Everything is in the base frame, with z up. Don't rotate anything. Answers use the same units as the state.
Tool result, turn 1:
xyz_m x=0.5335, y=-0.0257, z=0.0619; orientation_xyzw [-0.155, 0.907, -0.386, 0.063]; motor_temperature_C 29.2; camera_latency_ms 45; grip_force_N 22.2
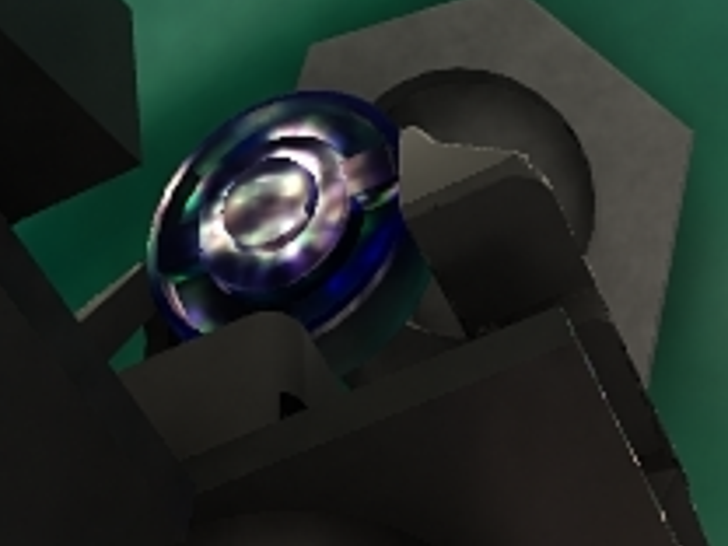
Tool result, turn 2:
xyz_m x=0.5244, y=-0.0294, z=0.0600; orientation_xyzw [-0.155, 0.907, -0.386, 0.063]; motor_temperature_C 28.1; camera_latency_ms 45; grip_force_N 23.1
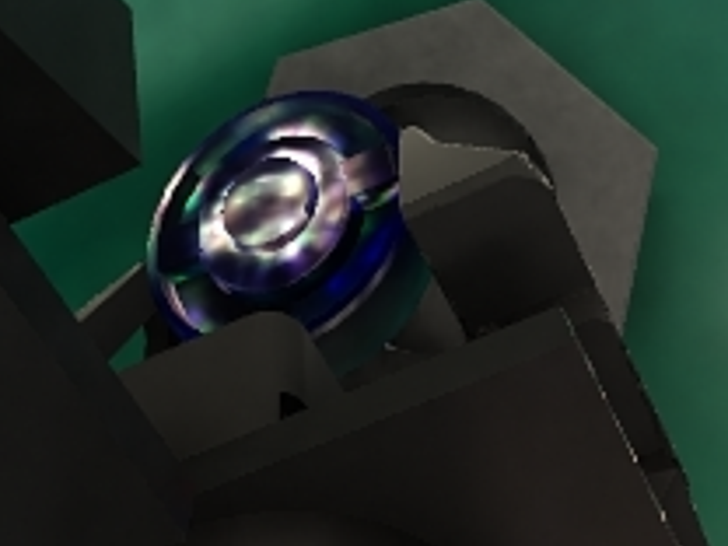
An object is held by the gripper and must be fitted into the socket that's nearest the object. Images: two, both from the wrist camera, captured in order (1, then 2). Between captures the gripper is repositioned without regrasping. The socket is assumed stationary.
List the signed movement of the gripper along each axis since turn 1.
x=-0.0091, y=-0.0037, z=-0.0019
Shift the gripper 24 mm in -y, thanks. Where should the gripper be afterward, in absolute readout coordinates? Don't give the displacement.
x=0.5244, y=-0.0534, z=0.0600
